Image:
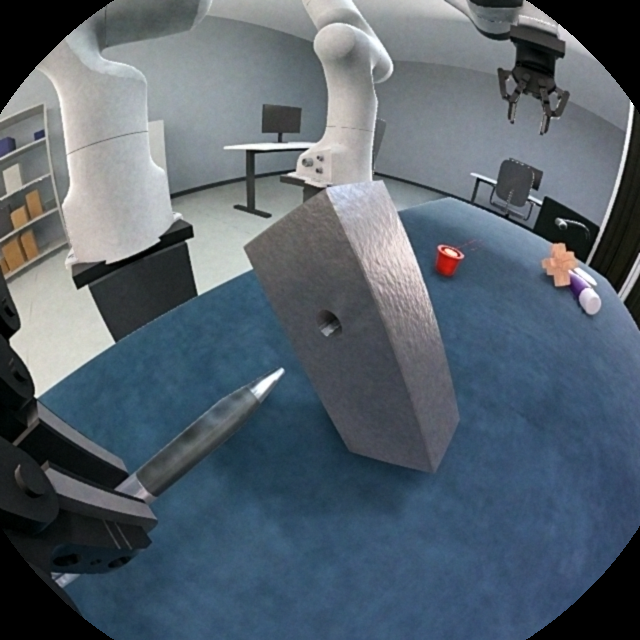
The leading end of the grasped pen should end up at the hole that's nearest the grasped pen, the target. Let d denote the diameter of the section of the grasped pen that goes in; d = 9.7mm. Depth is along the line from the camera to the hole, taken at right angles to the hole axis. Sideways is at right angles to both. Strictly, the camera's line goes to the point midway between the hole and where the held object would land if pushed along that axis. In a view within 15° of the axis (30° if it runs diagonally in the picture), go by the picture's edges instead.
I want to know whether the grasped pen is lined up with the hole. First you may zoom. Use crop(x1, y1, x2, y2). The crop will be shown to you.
crop(160, 260, 370, 470)
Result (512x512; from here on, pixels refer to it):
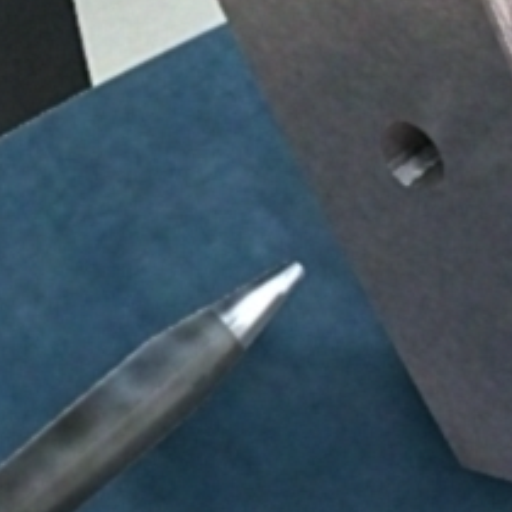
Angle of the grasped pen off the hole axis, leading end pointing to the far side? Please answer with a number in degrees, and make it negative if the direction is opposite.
-6
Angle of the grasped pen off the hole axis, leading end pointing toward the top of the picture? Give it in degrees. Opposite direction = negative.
2
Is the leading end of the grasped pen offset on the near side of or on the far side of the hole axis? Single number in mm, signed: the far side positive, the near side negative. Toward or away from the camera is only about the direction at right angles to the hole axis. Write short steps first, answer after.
Leading end at (296, 267), hole at (411, 157)
Gap along the axis ≈ 18.8 mm
Pushed straight in, it lands at (390, 192)
Its miss has a component of 38.4 px to the far side
Scale that way ≈ 4.42 px/mm
Offset = 38.4 / 4.42 = 8.7 mm
So: 8.7
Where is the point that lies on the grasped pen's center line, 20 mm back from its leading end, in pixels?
(178, 370)
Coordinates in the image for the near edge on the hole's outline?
(431, 139)
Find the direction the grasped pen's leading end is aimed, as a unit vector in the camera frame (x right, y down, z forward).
[0.65, -0.54, 0.54]
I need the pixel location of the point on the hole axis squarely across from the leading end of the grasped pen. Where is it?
(311, 235)
